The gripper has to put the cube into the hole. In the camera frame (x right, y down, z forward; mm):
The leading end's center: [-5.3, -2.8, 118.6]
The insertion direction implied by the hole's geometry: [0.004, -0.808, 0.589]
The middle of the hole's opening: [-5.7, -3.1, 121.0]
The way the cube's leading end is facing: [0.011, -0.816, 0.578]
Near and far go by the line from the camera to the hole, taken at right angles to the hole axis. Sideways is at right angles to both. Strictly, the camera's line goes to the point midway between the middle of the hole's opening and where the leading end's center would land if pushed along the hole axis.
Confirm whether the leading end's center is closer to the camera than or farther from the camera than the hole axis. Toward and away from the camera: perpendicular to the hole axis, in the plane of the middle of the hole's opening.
closer
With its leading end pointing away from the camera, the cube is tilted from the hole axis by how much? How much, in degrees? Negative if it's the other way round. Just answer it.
-1
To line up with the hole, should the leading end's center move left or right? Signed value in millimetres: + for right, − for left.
-0.3
